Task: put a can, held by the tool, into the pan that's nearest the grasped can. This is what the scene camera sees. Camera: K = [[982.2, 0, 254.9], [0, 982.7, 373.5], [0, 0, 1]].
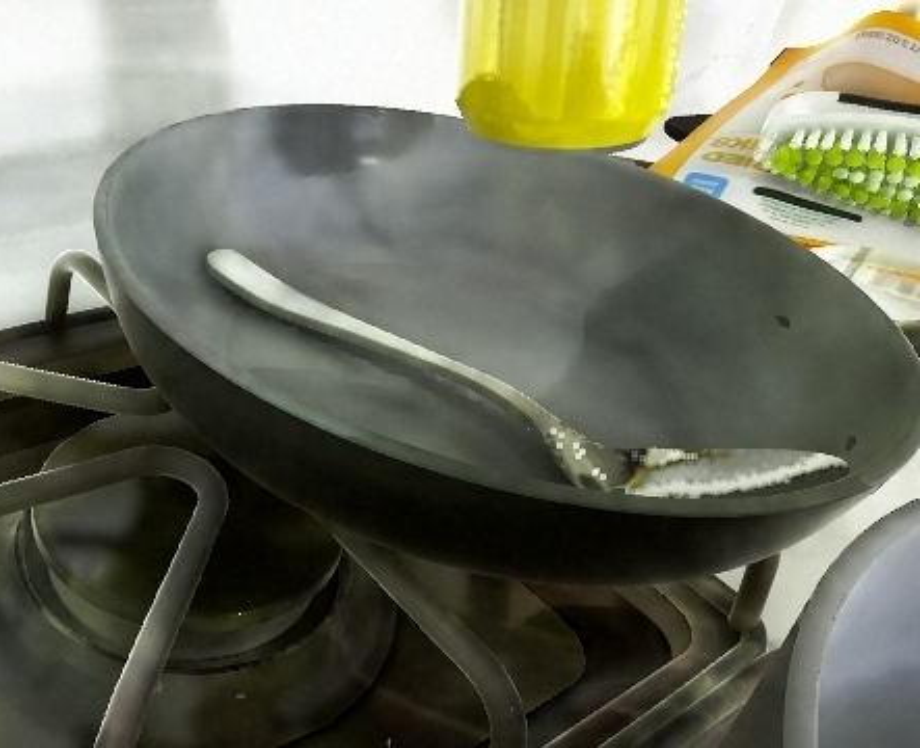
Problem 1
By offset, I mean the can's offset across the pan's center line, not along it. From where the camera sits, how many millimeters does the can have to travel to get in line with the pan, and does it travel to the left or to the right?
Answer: 6 mm, to the left
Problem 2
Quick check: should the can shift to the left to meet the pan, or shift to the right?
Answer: It should shift to the left.
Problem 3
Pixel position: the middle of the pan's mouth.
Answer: (496, 245)
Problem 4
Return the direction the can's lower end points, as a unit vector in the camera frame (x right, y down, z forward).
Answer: [0.04, 0.88, 0.47]
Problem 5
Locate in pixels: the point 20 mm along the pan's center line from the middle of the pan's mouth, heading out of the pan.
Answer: (519, 172)
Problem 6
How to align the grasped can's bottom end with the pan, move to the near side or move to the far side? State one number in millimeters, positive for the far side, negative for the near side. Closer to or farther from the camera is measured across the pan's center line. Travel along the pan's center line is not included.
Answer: -34
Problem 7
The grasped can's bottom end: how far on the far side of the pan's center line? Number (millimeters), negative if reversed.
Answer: 34
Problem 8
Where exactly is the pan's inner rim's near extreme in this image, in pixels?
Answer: (424, 457)
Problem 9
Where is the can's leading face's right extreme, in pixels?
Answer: (649, 138)
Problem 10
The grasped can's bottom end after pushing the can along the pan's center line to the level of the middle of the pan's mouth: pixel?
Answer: (532, 206)
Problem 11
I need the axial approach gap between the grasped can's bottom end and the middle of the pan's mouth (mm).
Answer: 22 mm
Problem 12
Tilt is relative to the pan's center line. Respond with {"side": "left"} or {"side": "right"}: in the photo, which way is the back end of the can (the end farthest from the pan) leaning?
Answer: {"side": "left"}
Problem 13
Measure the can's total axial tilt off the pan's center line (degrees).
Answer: 12°
